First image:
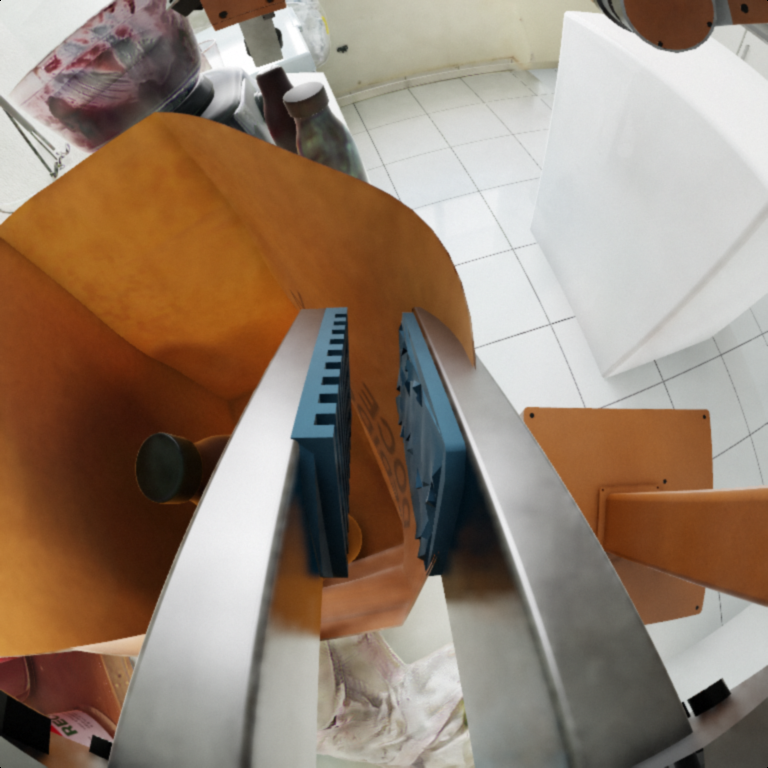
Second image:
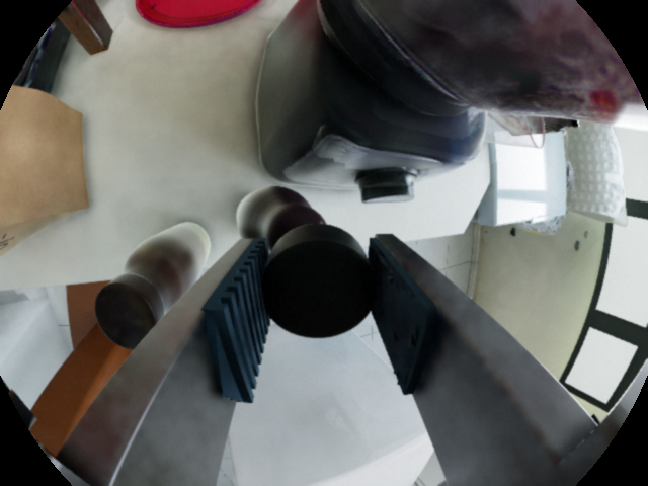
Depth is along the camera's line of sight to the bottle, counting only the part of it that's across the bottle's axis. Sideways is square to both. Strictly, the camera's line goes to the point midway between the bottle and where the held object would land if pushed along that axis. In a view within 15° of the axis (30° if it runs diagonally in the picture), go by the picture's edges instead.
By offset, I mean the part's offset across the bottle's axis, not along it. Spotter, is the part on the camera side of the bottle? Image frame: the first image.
Yes
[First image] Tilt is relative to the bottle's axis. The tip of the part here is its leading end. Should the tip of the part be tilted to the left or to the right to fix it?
The tip should be tilted to the right.
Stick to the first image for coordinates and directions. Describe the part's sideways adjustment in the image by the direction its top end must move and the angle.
Left, 10°
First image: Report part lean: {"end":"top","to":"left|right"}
{"end":"top","to":"right"}
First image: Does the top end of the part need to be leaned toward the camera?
No
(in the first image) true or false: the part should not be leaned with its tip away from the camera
true
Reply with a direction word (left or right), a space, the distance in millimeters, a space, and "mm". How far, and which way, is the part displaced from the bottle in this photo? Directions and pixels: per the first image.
right 6.1 mm
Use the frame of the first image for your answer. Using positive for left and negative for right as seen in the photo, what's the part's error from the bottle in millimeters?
-6.1 mm
